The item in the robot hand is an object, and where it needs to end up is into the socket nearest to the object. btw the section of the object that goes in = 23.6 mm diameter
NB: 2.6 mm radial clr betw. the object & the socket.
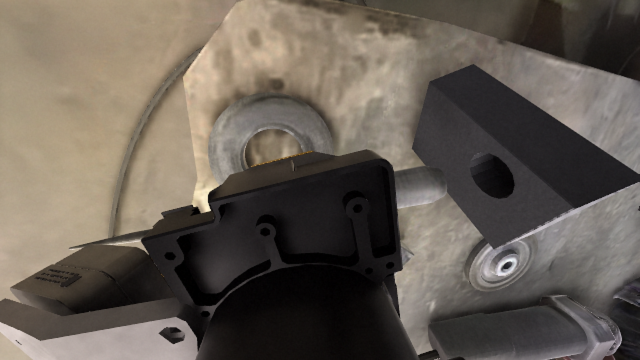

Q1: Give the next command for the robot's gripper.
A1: Tilt the object's rear end 13 degrees down in the image and 5 degrees towards the camera, pivoting on its leading end. Shift the object 0.0078 m down in the image and 0.0071 m towards the camera. Then guide it straight in.
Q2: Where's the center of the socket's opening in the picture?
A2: x=489, y=175
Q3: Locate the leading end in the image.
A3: x=439, y=181
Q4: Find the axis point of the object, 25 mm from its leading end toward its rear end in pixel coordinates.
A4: x=399, y=189
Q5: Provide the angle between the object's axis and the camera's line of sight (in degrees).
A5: 68
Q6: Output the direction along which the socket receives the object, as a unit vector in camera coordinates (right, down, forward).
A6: [0.93, -0.38, 0.03]
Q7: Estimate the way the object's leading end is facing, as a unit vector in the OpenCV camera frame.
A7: [0.98, -0.19, -0.11]
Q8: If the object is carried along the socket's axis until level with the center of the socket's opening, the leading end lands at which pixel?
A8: x=475, y=167
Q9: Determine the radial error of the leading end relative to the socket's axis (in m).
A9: 0.0106
